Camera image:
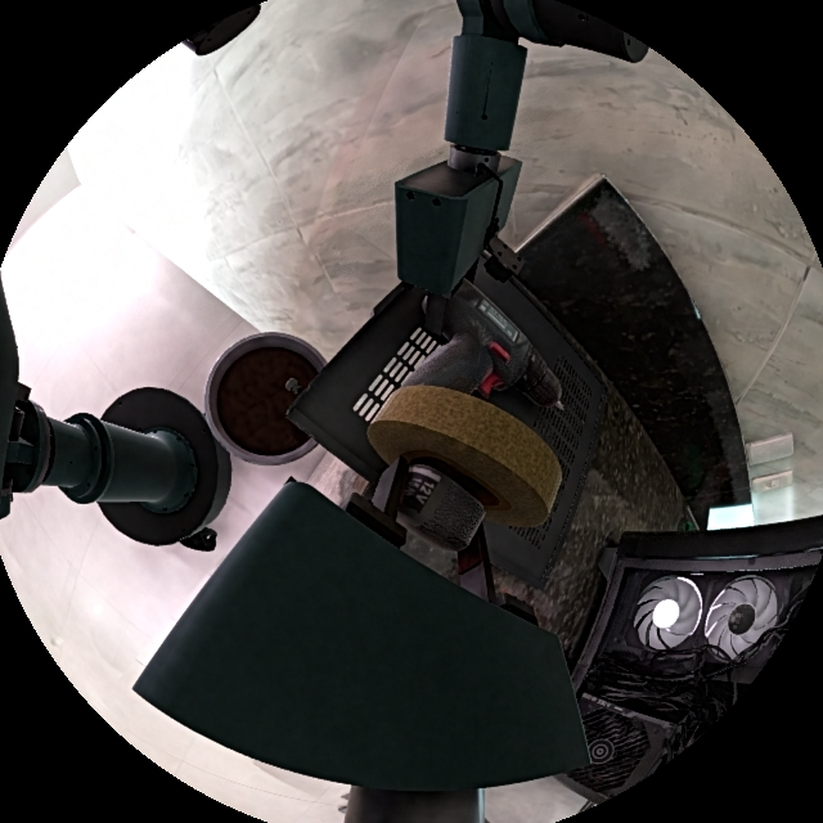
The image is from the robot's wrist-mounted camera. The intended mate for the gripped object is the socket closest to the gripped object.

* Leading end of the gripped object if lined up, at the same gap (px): [448, 490]
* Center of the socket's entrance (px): [452, 483]
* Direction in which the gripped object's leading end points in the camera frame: [0.53, -0.73, 0.43]
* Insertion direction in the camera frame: [0.49, -0.77, 0.41]
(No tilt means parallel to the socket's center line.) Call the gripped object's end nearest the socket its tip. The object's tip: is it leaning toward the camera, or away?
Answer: away
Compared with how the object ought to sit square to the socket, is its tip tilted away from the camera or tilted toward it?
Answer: Away from the camera
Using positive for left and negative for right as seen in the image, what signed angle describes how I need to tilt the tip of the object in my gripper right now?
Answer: 3°
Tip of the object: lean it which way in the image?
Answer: Left
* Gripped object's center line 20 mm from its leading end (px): [426, 517]
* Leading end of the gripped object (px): [443, 489]
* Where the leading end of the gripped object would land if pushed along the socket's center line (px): [447, 482]
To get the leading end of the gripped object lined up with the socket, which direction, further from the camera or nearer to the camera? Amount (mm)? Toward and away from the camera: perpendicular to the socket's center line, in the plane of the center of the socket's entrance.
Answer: Unclear from this view: somewhere between 6.0 mm nearer and 6.0 mm further. A closer look or another angle would help.
